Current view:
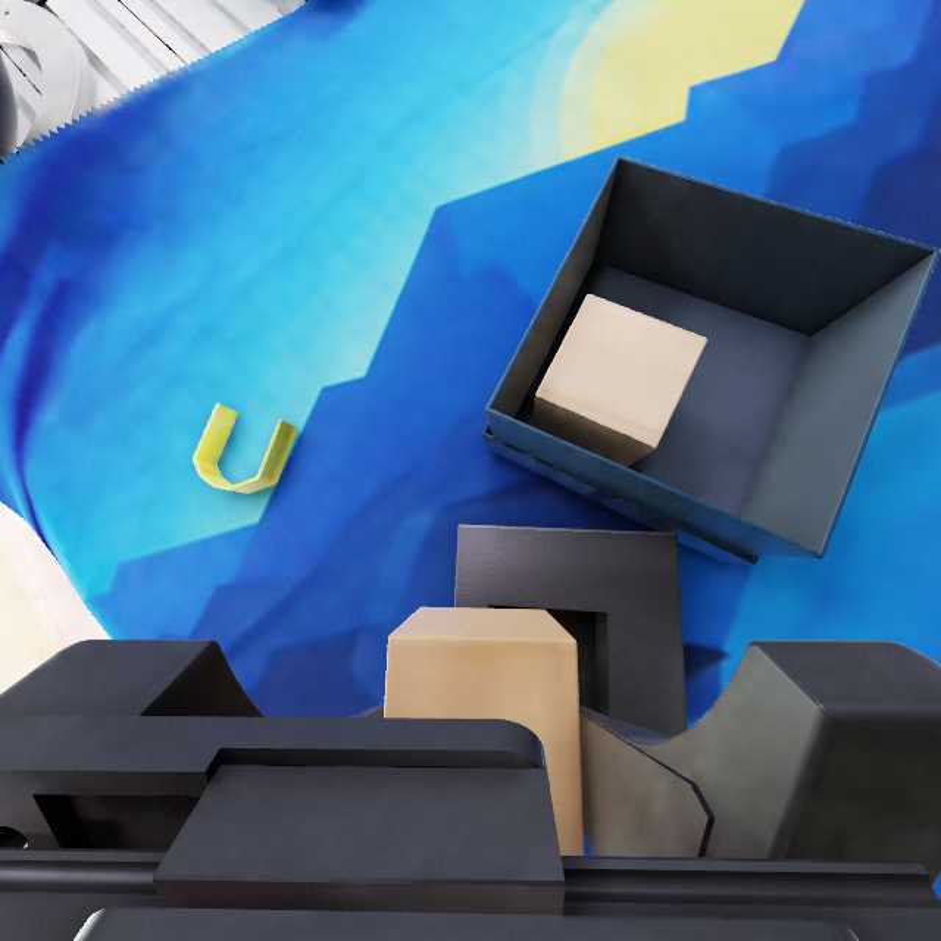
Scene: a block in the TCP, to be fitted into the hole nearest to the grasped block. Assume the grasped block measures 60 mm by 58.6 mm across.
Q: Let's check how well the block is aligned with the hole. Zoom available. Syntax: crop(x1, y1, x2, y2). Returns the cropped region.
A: crop(300, 450, 730, 880)
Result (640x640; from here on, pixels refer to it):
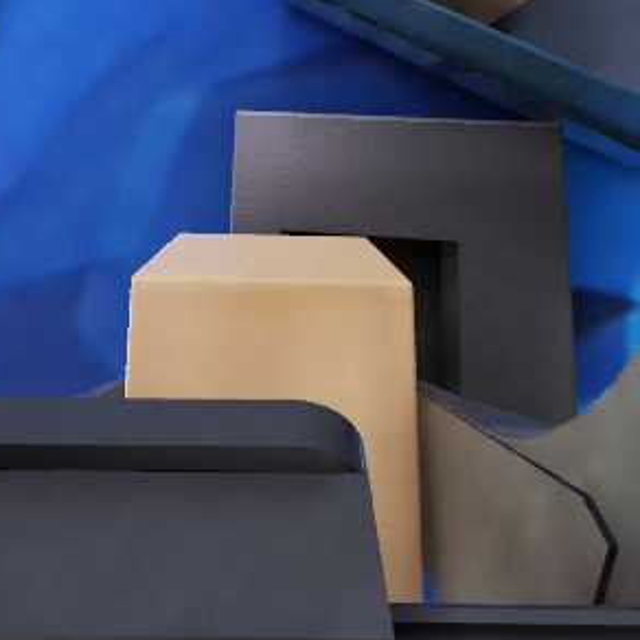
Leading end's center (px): [271, 339]
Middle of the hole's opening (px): [366, 332]
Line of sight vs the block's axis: 17 degrees
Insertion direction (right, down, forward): [0.12, 0.18, 0.98]
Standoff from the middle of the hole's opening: 26 mm
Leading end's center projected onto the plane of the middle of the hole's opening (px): [277, 312]
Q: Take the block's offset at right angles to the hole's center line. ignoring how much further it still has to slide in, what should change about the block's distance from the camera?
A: make it farther
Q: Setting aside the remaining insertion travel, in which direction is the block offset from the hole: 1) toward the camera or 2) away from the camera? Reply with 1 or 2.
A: 1
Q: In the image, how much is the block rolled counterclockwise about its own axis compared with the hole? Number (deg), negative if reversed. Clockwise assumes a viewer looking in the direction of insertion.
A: 2
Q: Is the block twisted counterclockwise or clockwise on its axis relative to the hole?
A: Counterclockwise
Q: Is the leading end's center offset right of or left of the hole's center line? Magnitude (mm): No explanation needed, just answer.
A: Left, 30 mm
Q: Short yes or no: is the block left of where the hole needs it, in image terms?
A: Yes
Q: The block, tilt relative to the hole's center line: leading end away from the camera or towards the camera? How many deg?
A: Away, 1 degree
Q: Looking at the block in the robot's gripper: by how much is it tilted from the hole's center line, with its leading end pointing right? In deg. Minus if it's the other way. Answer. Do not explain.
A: -5
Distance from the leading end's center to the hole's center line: 30 mm
